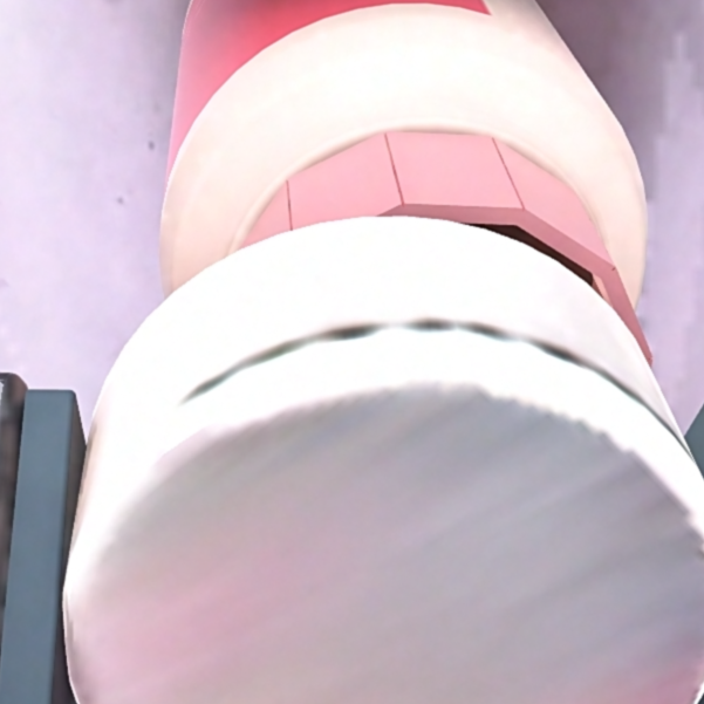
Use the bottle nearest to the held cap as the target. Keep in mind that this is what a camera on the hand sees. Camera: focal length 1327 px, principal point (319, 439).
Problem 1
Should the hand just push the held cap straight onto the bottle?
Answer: Not yet. Move the held cap 5.8 mm right and 3.9 mm farther from the camera. Then push it straight on.
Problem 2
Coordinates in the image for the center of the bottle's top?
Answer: (438, 401)
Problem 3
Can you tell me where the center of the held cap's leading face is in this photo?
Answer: (374, 469)
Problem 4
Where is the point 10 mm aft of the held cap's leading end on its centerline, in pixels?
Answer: (387, 558)
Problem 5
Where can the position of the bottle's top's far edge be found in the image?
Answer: (467, 564)
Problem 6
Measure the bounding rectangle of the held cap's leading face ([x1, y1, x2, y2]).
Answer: [88, 209, 657, 672]
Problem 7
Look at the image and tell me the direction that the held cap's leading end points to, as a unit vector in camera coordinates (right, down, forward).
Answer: [-0.05, -0.57, 0.82]
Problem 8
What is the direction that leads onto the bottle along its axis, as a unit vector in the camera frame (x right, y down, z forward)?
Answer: [-0.05, -0.55, 0.83]
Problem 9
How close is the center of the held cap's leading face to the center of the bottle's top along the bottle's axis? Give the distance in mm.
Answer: 13.4 mm
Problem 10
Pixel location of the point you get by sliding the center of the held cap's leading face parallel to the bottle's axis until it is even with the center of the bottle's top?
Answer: (360, 374)
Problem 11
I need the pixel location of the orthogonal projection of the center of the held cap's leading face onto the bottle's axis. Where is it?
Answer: (461, 496)
